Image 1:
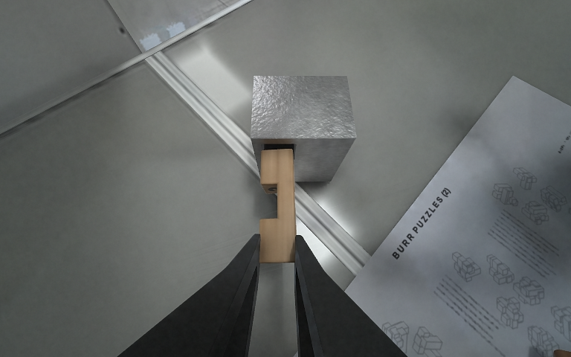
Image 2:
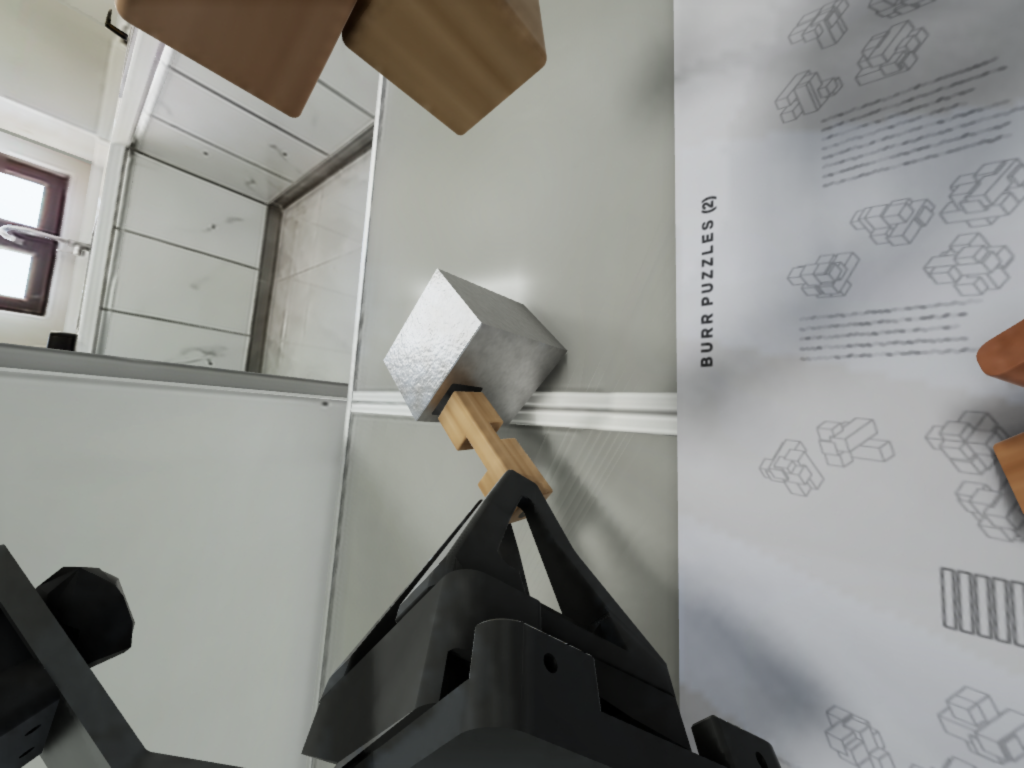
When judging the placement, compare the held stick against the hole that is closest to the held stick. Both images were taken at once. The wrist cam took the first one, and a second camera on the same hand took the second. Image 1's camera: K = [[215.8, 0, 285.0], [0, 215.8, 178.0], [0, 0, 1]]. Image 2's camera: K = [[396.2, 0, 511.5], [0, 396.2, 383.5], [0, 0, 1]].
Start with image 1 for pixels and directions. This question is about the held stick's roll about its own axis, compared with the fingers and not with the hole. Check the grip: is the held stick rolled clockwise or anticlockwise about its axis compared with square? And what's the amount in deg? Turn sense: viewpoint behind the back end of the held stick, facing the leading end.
5.2 deg anticlockwise
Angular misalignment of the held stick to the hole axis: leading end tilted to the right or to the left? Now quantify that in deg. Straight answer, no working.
0.5 deg left
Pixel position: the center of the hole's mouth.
[278, 152]
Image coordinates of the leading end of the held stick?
[278, 156]
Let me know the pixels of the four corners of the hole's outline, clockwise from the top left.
[260, 143], [296, 143], [294, 160], [263, 160]
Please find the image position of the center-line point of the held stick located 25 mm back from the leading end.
[278, 194]
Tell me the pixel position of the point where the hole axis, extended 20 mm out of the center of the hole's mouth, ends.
[278, 182]
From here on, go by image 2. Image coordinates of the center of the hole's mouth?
[457, 401]
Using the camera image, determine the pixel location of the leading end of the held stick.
[460, 404]
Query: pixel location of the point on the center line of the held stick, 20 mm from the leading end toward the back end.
[479, 434]
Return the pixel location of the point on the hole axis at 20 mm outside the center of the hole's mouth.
[476, 430]
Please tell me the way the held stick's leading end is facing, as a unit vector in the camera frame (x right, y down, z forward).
[-0.52, -0.66, 0.53]
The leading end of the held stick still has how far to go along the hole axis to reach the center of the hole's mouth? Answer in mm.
2 mm
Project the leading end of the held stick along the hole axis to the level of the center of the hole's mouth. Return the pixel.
[458, 401]
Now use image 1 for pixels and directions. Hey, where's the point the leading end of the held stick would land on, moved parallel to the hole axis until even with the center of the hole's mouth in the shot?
[278, 152]
